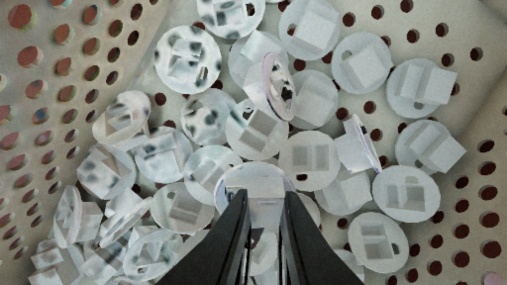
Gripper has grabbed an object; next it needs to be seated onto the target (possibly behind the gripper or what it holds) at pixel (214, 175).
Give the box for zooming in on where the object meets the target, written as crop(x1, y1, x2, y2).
crop(90, 25, 350, 285)
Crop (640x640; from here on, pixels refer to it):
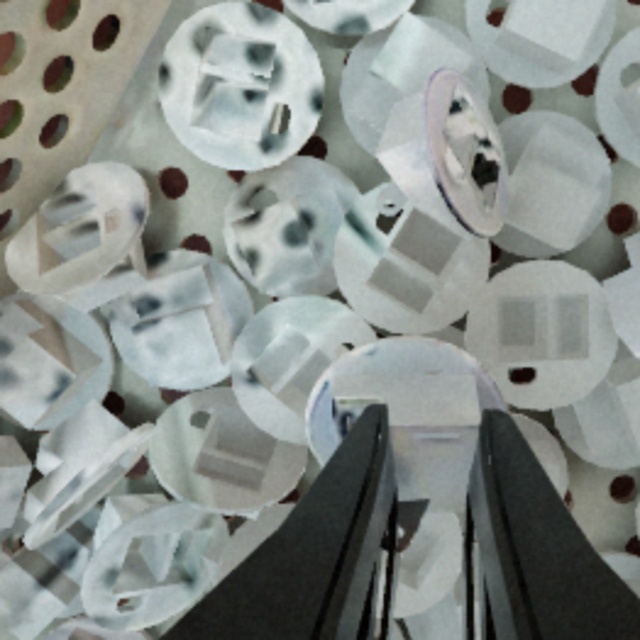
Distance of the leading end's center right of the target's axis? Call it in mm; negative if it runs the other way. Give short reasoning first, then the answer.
Leading end at (405, 417), target at (307, 371)
Gap along the axis ≈ 31.0 mm
Pushed straight on, it lands at (401, 369)
Its miss has a component of 92.0 px right
Scale that way ≈ 4.62 px/mm
Offset = 92.0 / 4.62 = 19.9 mm
=> 19.9
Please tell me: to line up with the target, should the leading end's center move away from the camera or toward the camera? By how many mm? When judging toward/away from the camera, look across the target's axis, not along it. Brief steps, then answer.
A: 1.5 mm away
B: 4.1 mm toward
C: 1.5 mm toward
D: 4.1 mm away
Leading end at (405, 417), target at (307, 371)
Gap along the axis ≈ 31.0 mm
Pushed straight on, it lands at (401, 369)
Its miss has a component of 18.5 px toward the camera
Scale that way ≈ 4.47 px/mm
Offset = 18.5 / 4.47 = 4.1 mm
=> D
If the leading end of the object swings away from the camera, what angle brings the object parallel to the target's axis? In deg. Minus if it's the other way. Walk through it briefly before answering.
Leading end at (405, 417)
20 mm back along its center line: (408, 501)
If it were straight, that would be at (409, 465)
The difference has a component of 37.3 px away from the camera
At about 6.72 px/mm, that's 37.3 / 6.72 = 5.6 mm
Its rear end leans asin(5.6 / 20) = 16° that way, so its leading end points toward the camera
=> 16
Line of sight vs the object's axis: 36°
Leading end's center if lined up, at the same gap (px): (285, 420)
